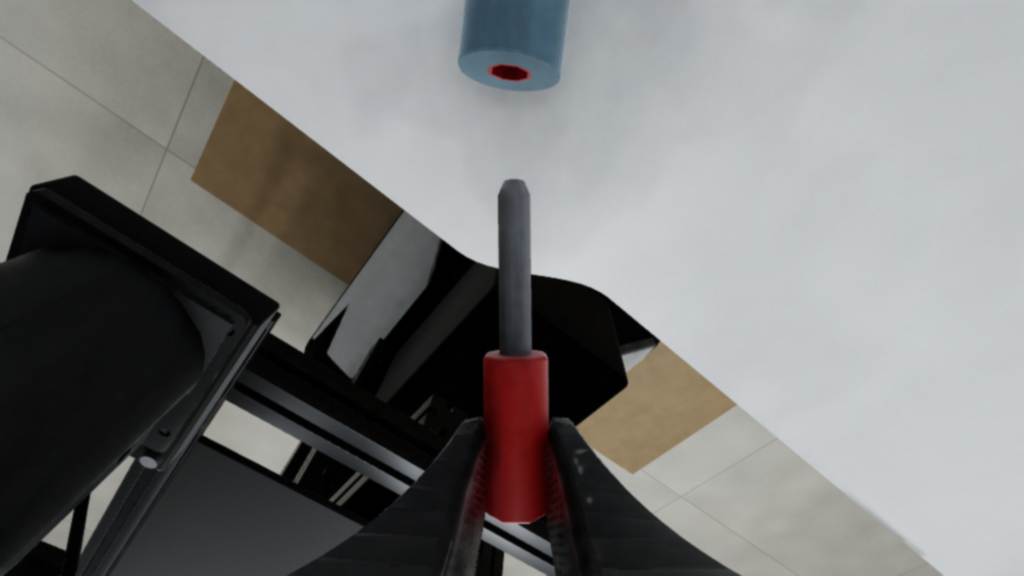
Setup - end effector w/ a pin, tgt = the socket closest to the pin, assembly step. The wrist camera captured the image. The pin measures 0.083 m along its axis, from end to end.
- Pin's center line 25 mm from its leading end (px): (514, 280)
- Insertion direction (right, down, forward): [0.12, -0.99, -0.10]
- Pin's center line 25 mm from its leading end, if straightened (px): (502, 279)
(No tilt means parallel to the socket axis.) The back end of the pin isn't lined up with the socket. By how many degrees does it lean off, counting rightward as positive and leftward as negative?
+7°
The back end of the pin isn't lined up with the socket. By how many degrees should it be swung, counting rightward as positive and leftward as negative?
-7°
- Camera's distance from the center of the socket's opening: 12.0 cm
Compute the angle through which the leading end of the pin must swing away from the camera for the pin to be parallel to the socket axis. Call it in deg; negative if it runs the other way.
-5
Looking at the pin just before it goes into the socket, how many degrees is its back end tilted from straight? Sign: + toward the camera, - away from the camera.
+5°
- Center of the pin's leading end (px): (514, 180)
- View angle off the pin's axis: 78°
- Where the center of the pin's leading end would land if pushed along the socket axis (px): (526, 75)
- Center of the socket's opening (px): (509, 73)
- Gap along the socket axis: 25 mm
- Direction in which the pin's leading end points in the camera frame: [-0.01, -1.00, -0.03]
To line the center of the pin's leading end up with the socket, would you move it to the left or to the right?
Left
